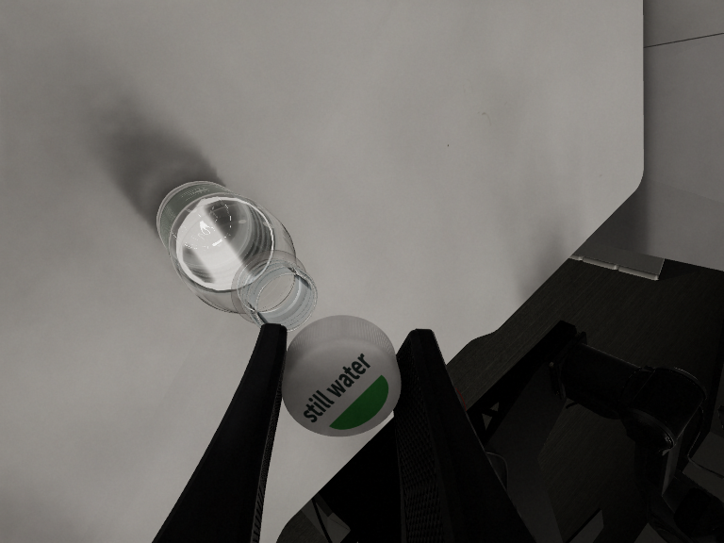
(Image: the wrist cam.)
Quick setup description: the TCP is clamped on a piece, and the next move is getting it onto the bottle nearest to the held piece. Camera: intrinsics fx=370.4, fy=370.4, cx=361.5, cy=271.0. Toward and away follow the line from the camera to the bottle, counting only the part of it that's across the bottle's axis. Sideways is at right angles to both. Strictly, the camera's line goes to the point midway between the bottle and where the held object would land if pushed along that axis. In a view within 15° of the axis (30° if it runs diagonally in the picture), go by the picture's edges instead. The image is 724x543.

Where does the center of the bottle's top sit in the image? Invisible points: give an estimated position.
(287, 303)
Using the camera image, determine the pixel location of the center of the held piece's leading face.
(341, 364)
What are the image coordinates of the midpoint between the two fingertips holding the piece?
(343, 349)
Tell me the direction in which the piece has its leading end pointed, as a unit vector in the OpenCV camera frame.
[-0.08, -0.35, 0.93]
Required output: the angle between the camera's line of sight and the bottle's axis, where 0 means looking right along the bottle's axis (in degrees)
30°
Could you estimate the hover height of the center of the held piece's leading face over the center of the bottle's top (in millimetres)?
42.0 mm
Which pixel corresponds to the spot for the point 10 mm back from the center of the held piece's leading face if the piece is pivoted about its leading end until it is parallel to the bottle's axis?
(359, 382)
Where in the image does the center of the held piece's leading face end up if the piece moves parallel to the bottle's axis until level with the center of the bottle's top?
(286, 310)
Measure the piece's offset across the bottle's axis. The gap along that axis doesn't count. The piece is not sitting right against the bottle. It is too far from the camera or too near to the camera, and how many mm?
Too far from the camera, by 1.9 mm.
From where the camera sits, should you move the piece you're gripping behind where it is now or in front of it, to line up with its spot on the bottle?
In front
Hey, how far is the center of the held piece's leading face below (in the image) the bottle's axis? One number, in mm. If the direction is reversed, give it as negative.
1.8
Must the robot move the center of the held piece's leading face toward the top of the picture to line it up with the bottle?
Yes
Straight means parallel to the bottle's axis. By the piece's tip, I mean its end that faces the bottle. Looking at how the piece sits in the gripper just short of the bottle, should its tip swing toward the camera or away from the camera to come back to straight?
Its tip should swing 16° toward the camera.
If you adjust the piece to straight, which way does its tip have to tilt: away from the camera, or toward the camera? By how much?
Toward the camera, 16 degrees
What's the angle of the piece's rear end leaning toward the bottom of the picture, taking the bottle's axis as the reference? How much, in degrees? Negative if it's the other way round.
23
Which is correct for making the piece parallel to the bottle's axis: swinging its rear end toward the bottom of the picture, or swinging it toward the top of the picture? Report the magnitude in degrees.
Up, 23°
